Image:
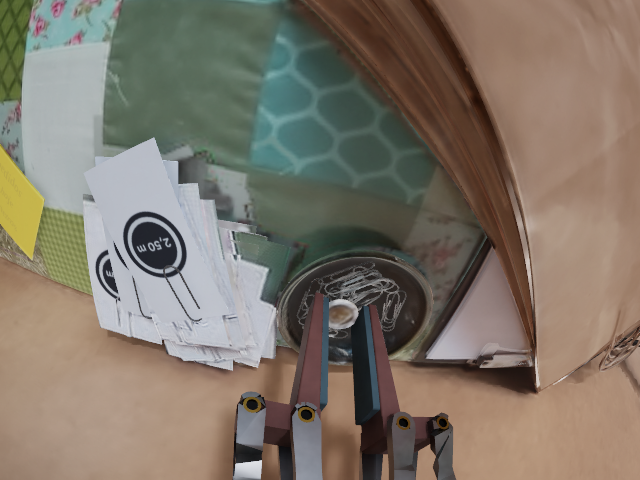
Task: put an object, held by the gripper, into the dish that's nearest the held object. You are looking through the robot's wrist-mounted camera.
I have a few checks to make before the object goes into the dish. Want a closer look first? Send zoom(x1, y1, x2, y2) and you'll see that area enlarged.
zoom(160, 110, 490, 440)
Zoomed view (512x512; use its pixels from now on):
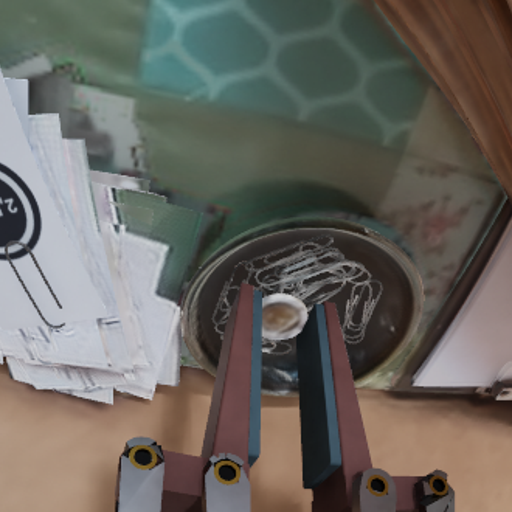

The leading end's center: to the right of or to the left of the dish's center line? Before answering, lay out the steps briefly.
Leading end at [279, 315], dish at [305, 326]
Gap along the axis ≈ 2.5 mm
Pushed straight in, it lands at [278, 310]
Its miss has a component of 25.1 px to the left
Scale that way ≈ 2.78 px/mm
Offset = 25.1 / 2.78 = 9.0 mm
Answer: Left

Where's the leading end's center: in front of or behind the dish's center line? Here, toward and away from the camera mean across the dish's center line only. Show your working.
Leading end at [279, 315], dish at [305, 326]
Gap along the axis ≈ 2.5 mm
Pushed straight in, it lands at [278, 310]
Its miss has a component of 19.2 px toward the viewer
Scale that way ≈ 1.92 px/mm
Offset = 19.2 / 1.92 = 10.0 mm
Answer: In front

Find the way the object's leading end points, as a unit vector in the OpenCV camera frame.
[0.01, -0.45, 0.89]
